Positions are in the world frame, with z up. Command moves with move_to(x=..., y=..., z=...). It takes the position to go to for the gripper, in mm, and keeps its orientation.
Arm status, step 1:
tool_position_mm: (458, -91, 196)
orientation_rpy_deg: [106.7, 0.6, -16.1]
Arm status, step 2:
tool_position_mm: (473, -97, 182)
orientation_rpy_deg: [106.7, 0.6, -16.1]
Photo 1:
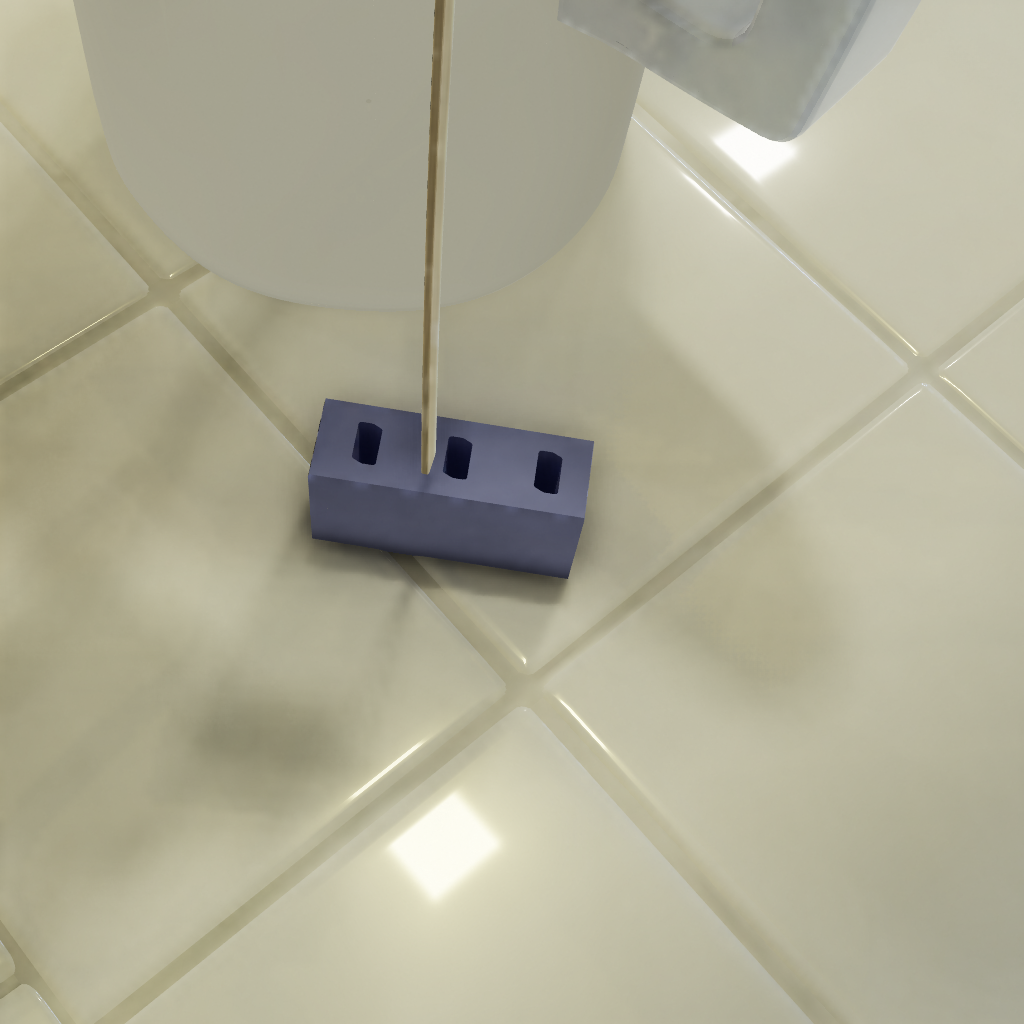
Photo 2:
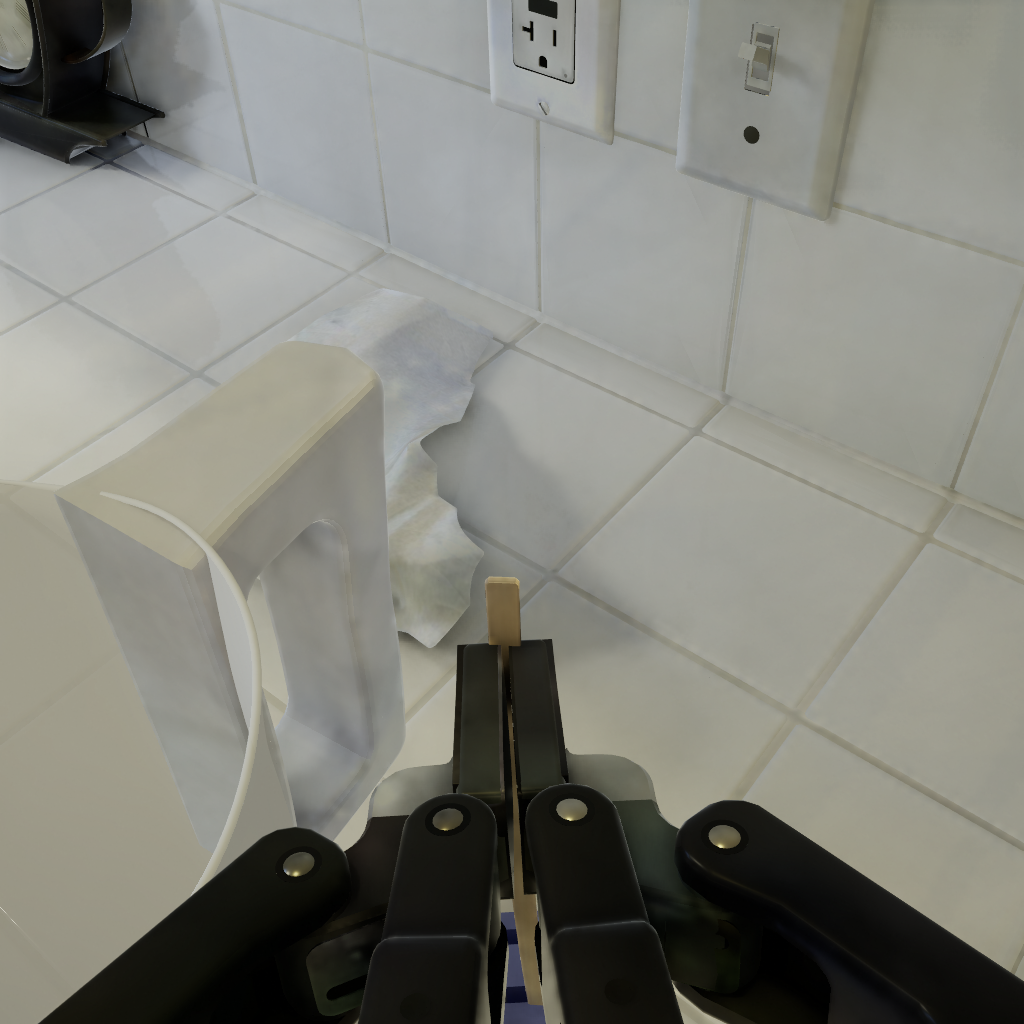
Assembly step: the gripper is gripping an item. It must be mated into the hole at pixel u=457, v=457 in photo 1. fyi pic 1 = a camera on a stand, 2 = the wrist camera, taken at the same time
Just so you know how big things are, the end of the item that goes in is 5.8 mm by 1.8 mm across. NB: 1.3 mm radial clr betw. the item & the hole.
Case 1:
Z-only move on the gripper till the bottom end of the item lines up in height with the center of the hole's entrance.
move_to(x=473, y=-97, z=176)

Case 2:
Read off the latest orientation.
[106.7, 0.6, -16.1]

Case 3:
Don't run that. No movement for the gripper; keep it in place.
move_to(x=473, y=-97, z=182)
